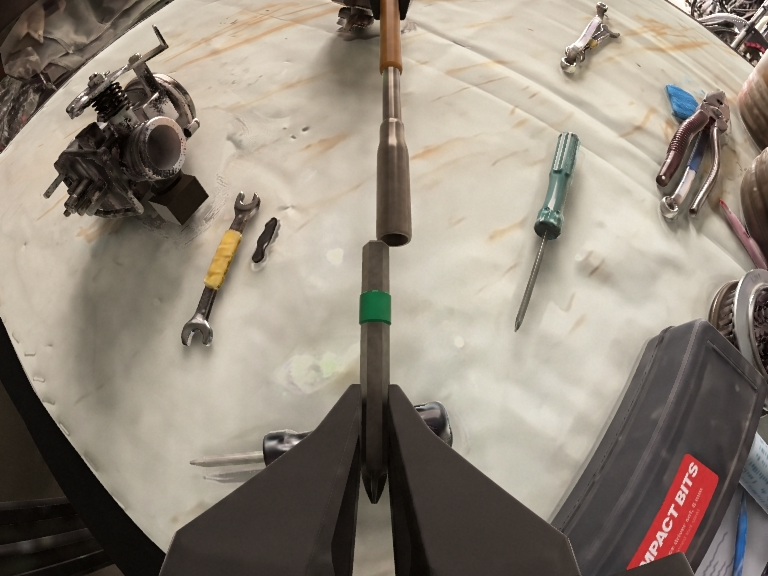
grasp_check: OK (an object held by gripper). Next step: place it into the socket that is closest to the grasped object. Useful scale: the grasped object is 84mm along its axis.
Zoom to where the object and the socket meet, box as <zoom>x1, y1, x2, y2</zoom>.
<zoom>280, 180, 430, 330</zoom>
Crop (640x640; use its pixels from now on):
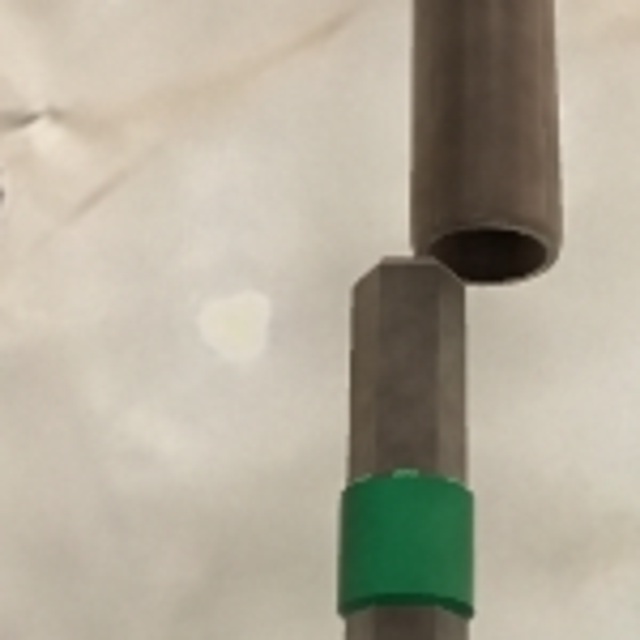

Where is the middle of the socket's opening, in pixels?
(487, 255)

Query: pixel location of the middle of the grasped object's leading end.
(409, 277)

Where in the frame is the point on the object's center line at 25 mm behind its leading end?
(406, 574)

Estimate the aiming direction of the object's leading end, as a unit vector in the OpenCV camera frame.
[0.00, -0.93, 0.37]

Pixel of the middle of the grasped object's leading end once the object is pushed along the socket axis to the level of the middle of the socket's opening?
(409, 265)

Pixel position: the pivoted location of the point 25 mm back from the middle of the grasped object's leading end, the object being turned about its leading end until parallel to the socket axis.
(407, 578)

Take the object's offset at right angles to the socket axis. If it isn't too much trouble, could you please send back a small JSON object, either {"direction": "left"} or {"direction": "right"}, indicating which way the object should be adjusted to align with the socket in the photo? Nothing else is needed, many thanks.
{"direction": "right"}

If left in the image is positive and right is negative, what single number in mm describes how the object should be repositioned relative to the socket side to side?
-6 mm

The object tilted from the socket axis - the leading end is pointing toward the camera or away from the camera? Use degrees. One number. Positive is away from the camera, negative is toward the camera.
2

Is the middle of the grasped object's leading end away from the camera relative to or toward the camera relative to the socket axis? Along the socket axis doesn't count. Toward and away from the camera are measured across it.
Away
